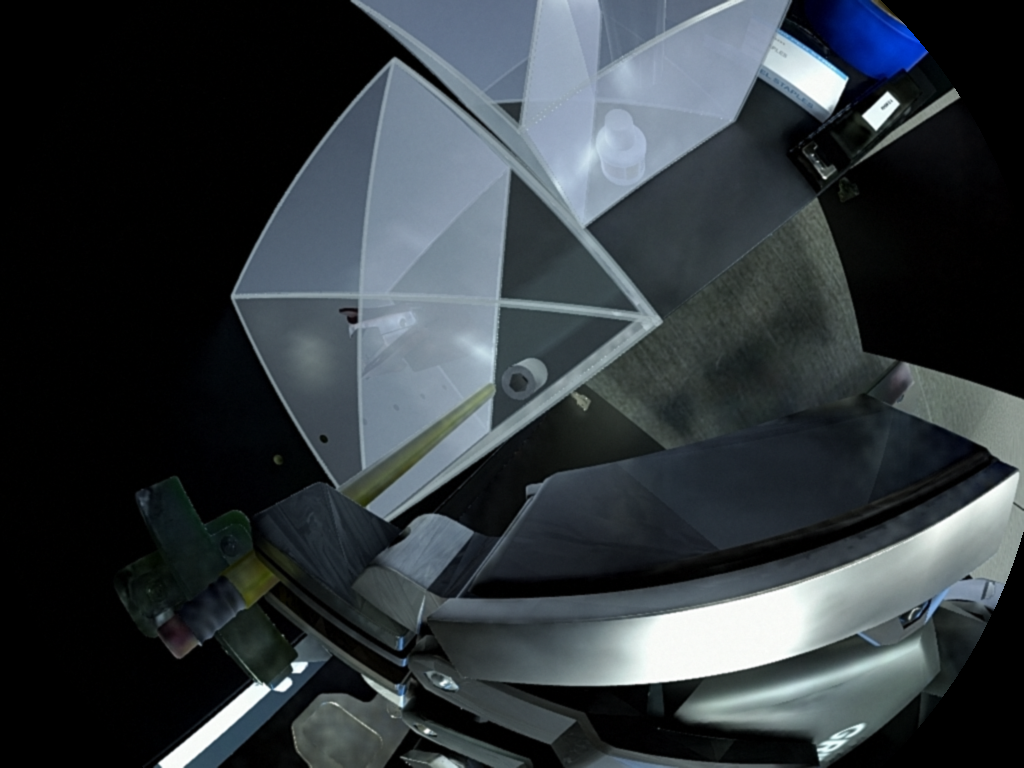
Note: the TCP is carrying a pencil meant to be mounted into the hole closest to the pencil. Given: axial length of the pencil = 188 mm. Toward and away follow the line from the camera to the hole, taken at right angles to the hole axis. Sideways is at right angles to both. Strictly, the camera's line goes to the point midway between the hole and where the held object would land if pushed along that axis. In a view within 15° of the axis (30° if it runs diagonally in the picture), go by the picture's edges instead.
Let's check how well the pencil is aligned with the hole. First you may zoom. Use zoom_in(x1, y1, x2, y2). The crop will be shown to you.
zoom_in(450, 320, 550, 420)
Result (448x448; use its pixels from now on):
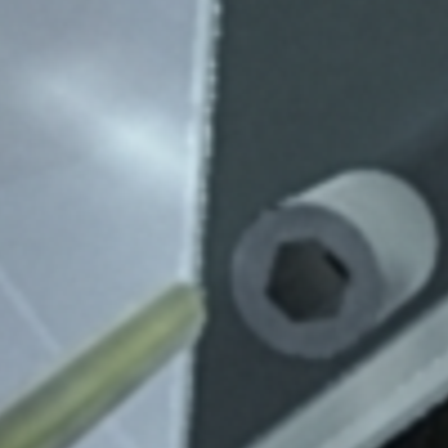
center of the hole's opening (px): (304, 281)
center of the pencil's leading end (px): (202, 290)
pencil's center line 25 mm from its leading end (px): (138, 340)
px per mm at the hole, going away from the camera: 6.5
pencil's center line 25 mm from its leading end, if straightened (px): (123, 334)

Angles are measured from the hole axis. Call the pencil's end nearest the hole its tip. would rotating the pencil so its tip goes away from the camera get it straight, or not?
no

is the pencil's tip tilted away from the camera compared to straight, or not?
yes

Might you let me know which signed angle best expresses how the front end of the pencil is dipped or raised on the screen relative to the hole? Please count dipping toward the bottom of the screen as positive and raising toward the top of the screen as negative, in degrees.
-3°

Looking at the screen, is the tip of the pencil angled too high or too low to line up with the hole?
Too high
